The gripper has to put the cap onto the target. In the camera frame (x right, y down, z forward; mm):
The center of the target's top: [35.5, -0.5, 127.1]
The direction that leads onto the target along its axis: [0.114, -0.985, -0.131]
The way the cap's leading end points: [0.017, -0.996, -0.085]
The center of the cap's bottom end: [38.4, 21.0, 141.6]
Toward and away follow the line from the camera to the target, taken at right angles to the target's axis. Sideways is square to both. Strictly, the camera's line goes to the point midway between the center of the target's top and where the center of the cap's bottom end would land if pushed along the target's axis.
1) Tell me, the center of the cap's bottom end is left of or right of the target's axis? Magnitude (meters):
0.0020 m right
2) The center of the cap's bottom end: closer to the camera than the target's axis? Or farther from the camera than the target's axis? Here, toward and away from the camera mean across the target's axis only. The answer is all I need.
farther
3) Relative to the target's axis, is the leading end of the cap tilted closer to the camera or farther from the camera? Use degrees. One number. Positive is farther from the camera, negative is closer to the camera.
+1.0
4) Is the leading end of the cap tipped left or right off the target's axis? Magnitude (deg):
6.1° left
